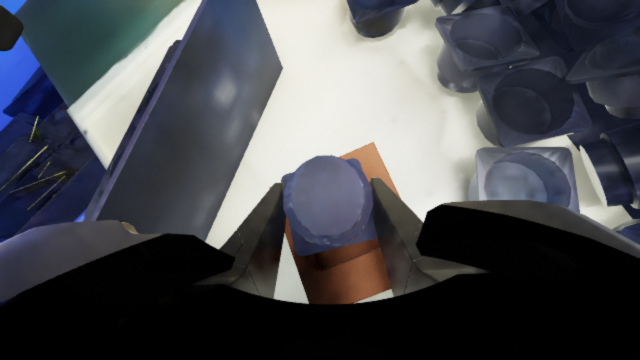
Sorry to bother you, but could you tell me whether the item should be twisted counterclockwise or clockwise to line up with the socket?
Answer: Counterclockwise

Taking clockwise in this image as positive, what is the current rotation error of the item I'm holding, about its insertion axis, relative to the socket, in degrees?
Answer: +8.1°

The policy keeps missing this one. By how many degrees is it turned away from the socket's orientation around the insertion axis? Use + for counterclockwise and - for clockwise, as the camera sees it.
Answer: -8.1°

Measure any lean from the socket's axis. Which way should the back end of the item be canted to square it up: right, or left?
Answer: It should be canted left.

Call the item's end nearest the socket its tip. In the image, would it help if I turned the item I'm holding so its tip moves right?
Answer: Yes

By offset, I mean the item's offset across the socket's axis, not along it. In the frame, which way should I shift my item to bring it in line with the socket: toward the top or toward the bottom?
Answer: bottom

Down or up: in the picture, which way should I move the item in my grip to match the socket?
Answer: down

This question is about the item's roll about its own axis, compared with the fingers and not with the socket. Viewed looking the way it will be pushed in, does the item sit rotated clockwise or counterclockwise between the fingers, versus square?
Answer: counterclockwise

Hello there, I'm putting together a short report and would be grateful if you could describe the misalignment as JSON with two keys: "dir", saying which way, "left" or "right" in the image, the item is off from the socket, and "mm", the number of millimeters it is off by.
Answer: {"dir": "left", "mm": 4}

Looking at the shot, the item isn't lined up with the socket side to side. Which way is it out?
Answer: Left

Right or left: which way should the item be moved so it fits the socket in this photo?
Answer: right

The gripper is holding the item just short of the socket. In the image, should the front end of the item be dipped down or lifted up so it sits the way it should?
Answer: up
